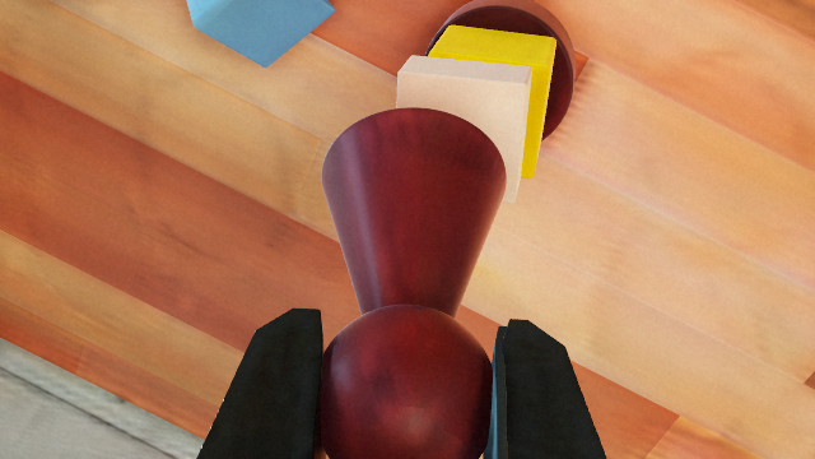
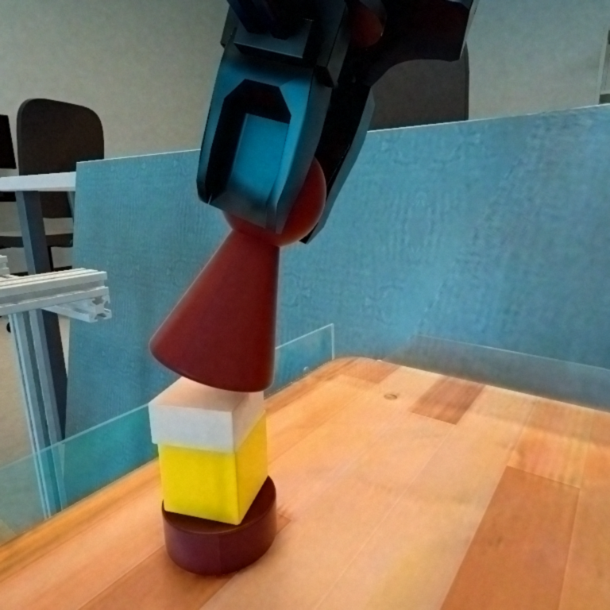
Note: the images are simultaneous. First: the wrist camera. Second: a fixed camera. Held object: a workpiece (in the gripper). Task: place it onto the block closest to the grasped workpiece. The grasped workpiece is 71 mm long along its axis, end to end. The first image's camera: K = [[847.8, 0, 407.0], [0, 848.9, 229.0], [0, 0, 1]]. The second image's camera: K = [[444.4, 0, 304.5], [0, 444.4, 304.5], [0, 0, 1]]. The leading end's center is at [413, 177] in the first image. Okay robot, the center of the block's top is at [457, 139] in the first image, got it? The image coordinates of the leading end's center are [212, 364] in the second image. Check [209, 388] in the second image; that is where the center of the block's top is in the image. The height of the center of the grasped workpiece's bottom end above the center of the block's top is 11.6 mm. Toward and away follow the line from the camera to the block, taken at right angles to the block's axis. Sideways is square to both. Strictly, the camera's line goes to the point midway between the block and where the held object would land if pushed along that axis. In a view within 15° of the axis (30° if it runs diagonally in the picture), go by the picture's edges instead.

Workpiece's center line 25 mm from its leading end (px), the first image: [411, 265]
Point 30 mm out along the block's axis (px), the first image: [432, 194]
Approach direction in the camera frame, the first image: [0.21, -0.44, 0.87]
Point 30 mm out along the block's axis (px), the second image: [203, 300]
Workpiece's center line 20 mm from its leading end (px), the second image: [233, 304]
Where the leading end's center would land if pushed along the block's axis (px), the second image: [214, 399]
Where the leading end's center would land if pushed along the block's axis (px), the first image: [424, 157]
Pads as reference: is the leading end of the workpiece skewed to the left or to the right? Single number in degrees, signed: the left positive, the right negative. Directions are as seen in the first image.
1
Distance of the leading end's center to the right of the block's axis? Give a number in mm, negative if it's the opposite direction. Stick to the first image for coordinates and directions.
-4.8
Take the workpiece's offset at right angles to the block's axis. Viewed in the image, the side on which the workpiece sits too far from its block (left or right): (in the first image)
Left
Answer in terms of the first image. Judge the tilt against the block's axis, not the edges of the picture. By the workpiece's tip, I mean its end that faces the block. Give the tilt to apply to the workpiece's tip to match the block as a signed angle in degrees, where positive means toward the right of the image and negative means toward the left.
+17°
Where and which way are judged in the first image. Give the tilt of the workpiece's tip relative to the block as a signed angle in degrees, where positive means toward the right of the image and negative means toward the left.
-17°
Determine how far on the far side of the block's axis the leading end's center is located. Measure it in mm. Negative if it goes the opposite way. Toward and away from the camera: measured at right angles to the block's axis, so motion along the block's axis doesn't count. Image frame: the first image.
7.5
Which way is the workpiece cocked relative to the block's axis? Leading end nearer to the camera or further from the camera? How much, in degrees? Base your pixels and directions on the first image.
15 degrees nearer
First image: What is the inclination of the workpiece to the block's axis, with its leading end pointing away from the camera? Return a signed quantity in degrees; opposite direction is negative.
-15
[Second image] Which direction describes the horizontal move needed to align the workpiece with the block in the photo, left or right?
Left
